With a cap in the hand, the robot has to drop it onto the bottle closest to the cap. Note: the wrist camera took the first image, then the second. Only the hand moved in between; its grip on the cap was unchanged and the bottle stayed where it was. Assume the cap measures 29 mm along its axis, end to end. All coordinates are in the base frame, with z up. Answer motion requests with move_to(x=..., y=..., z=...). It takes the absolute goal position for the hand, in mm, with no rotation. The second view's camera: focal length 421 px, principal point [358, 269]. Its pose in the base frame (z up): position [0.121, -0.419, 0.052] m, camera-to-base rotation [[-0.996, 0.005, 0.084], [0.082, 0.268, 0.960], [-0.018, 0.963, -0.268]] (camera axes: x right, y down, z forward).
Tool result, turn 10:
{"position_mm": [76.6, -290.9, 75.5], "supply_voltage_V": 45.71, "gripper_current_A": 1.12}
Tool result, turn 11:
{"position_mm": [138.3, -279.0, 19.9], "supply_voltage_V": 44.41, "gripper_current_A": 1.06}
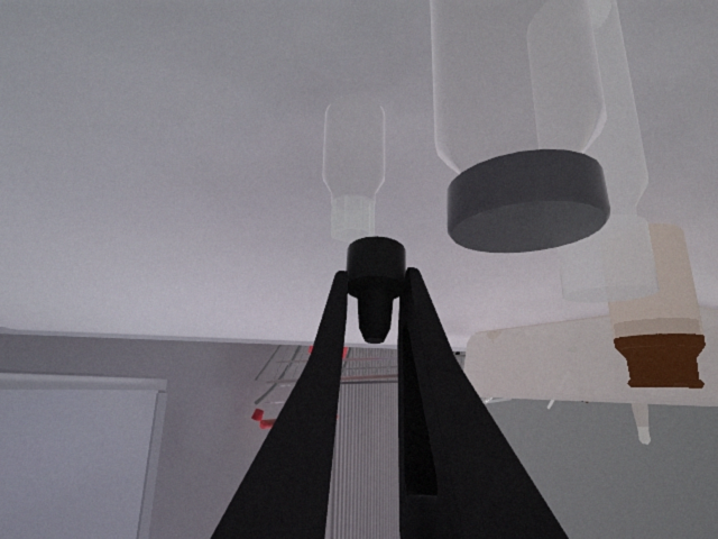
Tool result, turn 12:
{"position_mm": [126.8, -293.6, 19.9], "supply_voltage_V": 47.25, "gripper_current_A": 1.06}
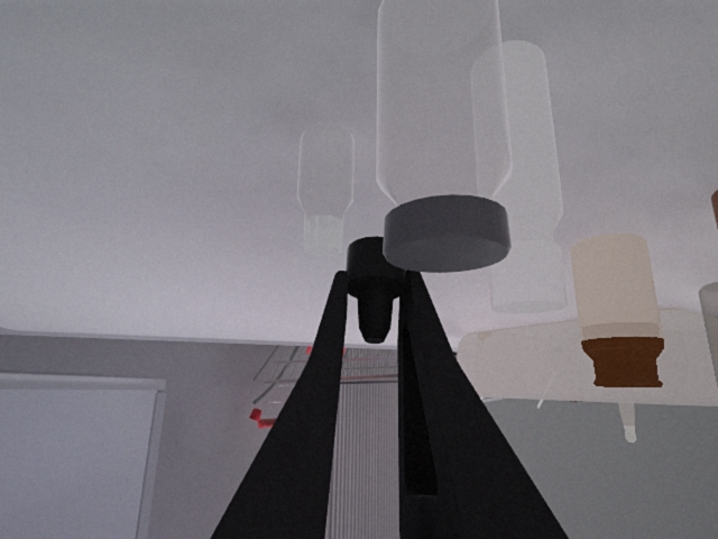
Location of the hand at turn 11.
[138.3, -279.0, 19.9]
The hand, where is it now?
[126.8, -293.6, 19.9]
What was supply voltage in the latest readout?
47.25 V
